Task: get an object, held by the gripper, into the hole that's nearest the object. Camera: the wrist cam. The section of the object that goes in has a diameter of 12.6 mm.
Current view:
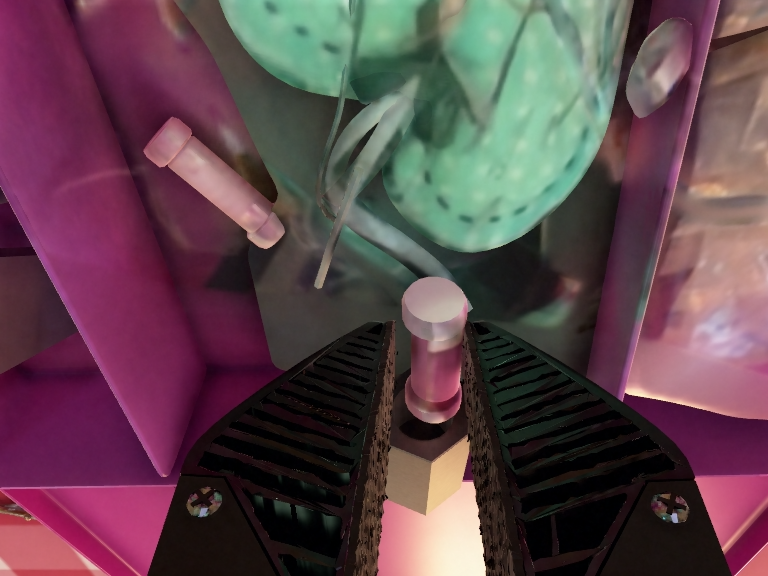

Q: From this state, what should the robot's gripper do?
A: Tilt the object's tail end 6° toward the viewer, pivoting on its leading end. Move the object 2 mm to the left and 2 mm toward the viewer. Then push it straight in.
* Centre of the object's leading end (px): (432, 400)
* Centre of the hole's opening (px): (423, 410)
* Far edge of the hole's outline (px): (425, 382)
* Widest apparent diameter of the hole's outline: 62 px
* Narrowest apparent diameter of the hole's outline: 57 px
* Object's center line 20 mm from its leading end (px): (438, 349)
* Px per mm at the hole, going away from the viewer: 4.1
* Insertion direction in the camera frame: [0.02, 0.56, 0.83]
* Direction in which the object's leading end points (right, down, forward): [0.00, 0.65, 0.76]
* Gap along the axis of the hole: 1 mm
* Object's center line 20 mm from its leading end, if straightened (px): (436, 358)
